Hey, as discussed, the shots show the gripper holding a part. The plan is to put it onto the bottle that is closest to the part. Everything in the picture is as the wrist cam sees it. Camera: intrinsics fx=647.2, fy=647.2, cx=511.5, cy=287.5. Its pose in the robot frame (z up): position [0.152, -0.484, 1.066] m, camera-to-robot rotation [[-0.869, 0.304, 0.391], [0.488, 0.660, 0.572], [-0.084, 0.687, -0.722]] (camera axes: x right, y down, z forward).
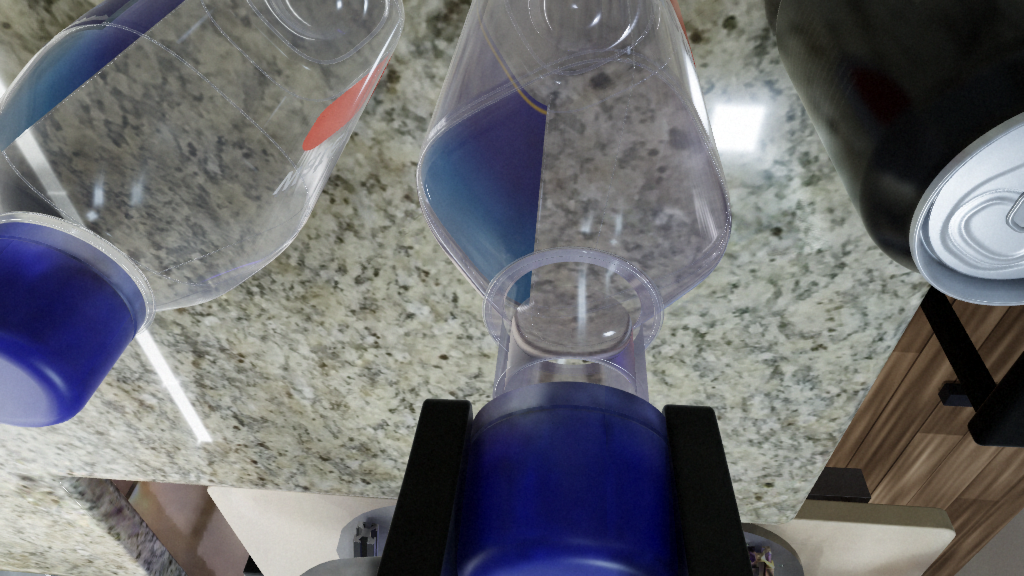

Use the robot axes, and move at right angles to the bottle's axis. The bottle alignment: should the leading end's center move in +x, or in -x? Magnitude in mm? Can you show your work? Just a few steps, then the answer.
Move right ≈ -0.3 mm, along [-0.89, 0.45, 0.00]
Move away from the camera ≈ 0.4 mm, along [0.45, 0.89, 0.00]
x: -0.3 × -0.89 + 0.4 × 0.45 = 0.4 mm
So: +x, 0.4 mm
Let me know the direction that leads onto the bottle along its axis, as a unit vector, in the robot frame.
[0.00, 0.00, -1.00]
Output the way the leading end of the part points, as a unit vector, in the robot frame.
[-0.02, -0.06, -1.00]
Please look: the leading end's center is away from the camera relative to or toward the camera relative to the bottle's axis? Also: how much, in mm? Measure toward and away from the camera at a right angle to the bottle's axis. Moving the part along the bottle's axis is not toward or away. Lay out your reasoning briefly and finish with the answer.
Leading end at [570, 437], bottle at [569, 402]
Gap along the axis ≈ 6.9 mm
Pushed straight on, it lands at [571, 400]
Its miss has a component of 1.5 px toward the camera
Scale that way ≈ 3.74 px/mm
Offset = 1.5 / 3.74 = 0.4 mm
So: toward, 0.4 mm
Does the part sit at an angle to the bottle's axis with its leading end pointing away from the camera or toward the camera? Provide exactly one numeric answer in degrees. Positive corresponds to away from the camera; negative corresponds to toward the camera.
-4
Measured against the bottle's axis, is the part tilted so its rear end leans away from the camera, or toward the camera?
away
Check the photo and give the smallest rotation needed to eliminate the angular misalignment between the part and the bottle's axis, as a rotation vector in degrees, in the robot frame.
[3, -1, 0]
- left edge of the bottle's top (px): [491, 399]
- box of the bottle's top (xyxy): [492, 350, 649, 446]
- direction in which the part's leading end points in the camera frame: [0.08, -0.73, 0.68]
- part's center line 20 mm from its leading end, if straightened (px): [567, 567]
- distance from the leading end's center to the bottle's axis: 0.5 mm
